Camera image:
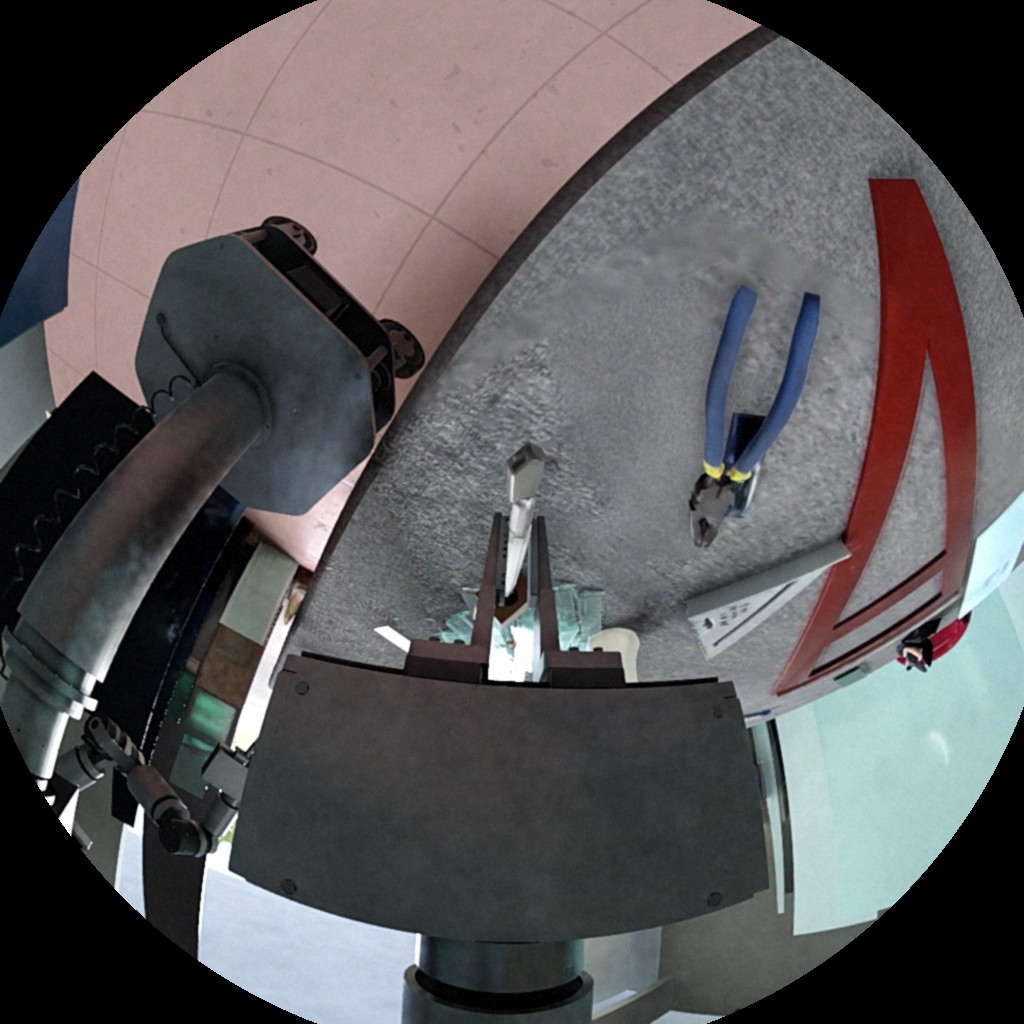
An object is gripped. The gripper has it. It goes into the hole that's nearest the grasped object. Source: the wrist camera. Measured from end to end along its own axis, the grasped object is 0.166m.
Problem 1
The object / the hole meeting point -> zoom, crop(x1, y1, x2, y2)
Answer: crop(450, 530, 550, 630)
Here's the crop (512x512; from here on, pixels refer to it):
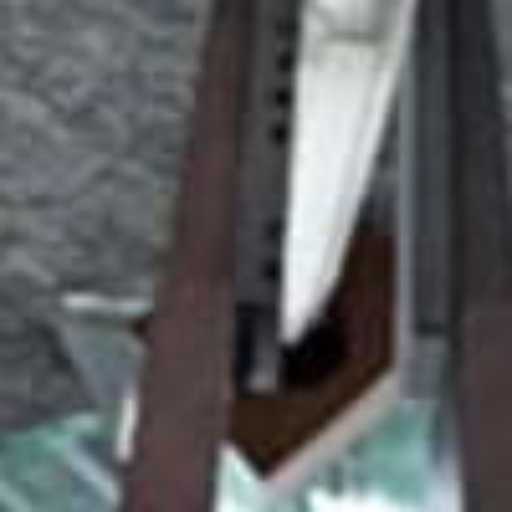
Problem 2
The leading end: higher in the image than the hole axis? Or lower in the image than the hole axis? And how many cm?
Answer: 0.21 cm higher
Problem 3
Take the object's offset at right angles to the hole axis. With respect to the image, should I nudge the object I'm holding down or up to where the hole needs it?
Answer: down
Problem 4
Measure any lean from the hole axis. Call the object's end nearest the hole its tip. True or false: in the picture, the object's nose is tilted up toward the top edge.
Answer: False
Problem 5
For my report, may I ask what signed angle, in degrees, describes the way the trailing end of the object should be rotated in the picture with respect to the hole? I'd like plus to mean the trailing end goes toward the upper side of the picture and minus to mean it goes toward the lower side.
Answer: -6°
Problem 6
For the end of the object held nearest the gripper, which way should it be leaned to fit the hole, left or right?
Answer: left
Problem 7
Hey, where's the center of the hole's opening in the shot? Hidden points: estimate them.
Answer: [295, 335]
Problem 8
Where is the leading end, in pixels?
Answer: [284, 319]
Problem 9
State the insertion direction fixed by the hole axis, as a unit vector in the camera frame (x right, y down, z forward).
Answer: [0.02, 0.36, 0.93]
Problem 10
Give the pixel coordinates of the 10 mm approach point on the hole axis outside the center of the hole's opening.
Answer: [292, 324]
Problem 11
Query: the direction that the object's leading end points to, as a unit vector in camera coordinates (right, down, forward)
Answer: [-0.07, 0.46, 0.88]
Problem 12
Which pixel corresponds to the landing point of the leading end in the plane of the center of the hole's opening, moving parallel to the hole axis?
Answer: [285, 321]
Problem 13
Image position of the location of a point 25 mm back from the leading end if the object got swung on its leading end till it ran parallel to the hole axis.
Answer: [276, 288]
